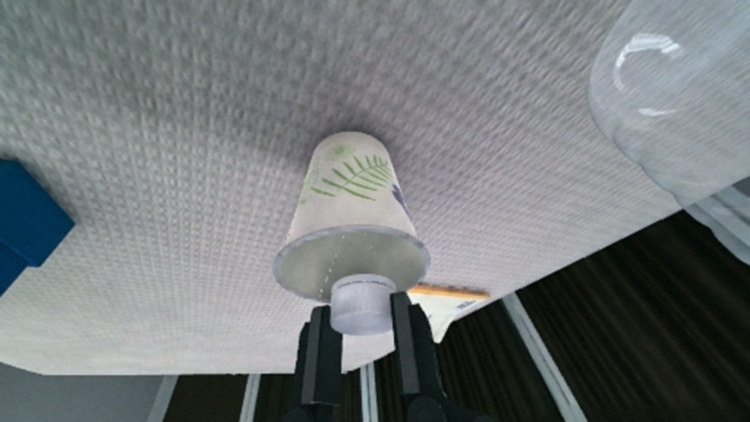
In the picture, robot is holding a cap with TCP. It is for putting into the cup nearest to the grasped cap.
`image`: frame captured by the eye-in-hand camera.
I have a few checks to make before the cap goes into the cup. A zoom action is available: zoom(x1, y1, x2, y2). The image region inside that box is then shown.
zoom(170, 150, 440, 420)
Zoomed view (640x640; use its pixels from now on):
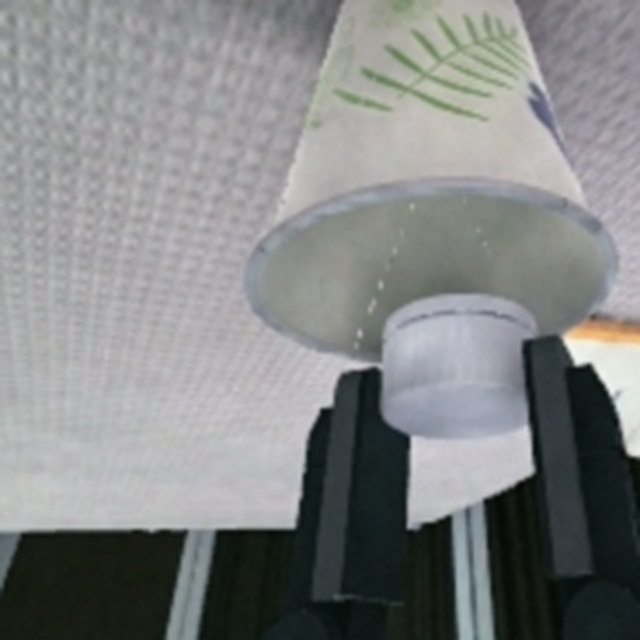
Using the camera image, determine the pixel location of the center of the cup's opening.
x=442, y=297
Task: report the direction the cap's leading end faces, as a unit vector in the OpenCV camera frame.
[-0.04, -0.74, 0.67]
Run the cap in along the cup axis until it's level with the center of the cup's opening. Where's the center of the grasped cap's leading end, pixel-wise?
x=460, y=324
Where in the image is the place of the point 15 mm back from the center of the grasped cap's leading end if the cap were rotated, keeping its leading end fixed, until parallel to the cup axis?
x=464, y=401
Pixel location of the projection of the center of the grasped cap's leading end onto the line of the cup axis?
x=442, y=303
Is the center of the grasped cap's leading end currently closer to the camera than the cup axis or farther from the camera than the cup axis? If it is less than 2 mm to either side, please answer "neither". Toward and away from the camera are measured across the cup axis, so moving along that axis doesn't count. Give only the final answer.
farther
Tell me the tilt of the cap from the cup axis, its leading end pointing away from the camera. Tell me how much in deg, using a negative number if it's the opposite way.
1.8
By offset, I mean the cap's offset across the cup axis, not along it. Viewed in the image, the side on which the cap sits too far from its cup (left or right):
Right
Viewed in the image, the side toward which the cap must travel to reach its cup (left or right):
Left
